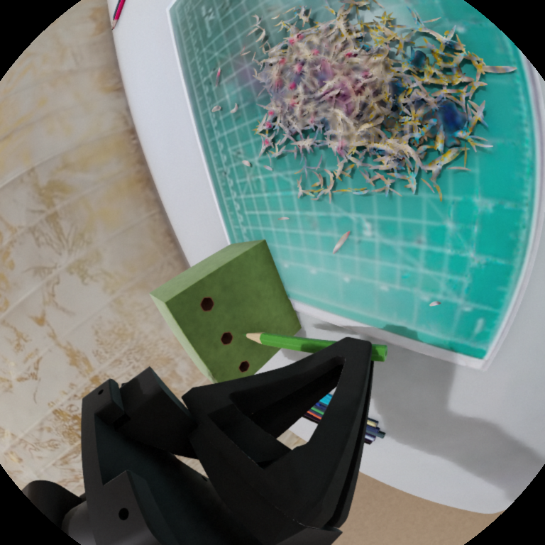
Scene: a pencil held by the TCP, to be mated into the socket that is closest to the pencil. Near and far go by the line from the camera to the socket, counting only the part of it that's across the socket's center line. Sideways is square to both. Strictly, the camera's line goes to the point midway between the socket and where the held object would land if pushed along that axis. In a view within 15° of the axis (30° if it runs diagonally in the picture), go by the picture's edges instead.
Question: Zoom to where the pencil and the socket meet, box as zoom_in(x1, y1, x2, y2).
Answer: zoom_in(190, 280, 290, 380)
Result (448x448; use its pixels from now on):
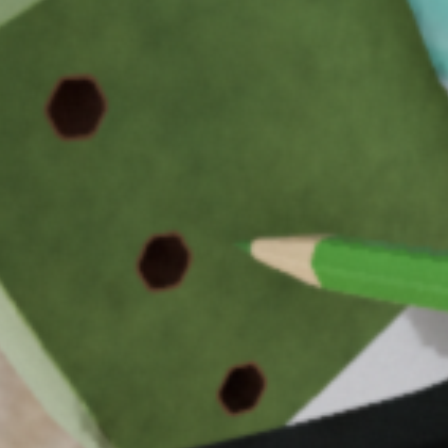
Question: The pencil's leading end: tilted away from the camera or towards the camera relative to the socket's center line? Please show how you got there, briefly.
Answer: If it were straight, the pencil would be seen about 37° from end-on
It's seen about 42° from end-on
Its tail end leans 42 - 37 = 5° away from the camera, so its leading end points towards the camera
Answer: Towards
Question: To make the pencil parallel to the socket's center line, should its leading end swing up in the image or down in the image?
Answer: Up
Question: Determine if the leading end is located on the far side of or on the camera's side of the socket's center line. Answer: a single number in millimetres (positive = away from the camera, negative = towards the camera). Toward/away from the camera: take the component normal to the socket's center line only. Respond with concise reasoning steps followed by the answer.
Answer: Leading end at (234,243), socket at (164,262)
Gap along the axis ≈ 8.1 mm
Pushed straight in, it lands at (206,231)
Its miss has a component of 25.6 px away from the camera
Scale that way ≈ 5.2 px/mm
Offset = 25.6 / 5.2 = 4.9 mm
Answer: 4.9
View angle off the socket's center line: 34°
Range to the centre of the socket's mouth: 16.4 cm
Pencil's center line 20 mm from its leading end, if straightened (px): (315,277)
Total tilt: 9°
